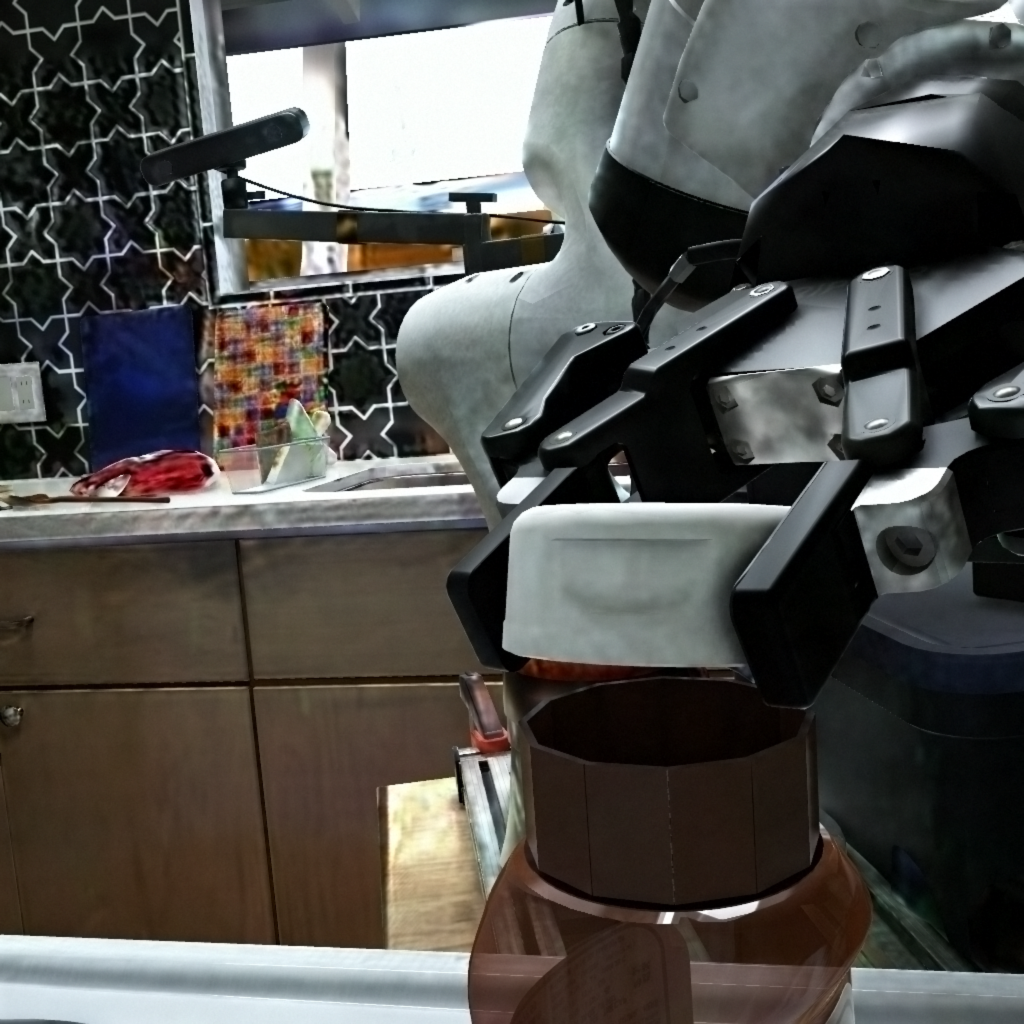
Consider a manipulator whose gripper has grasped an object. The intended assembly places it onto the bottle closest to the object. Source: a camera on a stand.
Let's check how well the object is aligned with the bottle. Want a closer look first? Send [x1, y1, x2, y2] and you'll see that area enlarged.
[380, 410, 860, 890]
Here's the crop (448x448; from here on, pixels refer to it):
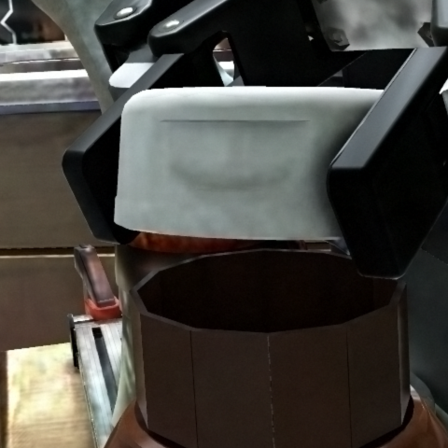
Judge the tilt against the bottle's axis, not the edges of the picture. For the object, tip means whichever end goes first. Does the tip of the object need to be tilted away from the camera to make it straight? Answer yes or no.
yes
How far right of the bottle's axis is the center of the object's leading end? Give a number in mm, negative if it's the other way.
0
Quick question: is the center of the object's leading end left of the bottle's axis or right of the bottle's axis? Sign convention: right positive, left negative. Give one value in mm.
0
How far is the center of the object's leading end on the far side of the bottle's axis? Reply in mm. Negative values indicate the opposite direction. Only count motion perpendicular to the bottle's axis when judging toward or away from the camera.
8
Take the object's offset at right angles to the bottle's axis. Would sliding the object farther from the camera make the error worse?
Yes
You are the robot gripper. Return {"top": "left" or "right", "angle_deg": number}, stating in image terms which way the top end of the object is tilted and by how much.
{"top": "right", "angle_deg": 3.5}
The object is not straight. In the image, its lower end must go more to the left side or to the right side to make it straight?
right
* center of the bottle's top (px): (265, 286)
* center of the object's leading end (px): (263, 224)
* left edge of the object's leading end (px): (114, 221)
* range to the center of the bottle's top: 18.9 cm
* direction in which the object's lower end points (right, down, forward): [-0.01, 1.00, -0.03]
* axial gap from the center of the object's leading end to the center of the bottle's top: 9 mm
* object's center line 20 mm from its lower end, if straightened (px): (257, 115)
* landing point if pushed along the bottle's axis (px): (266, 271)
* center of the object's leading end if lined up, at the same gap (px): (262, 236)
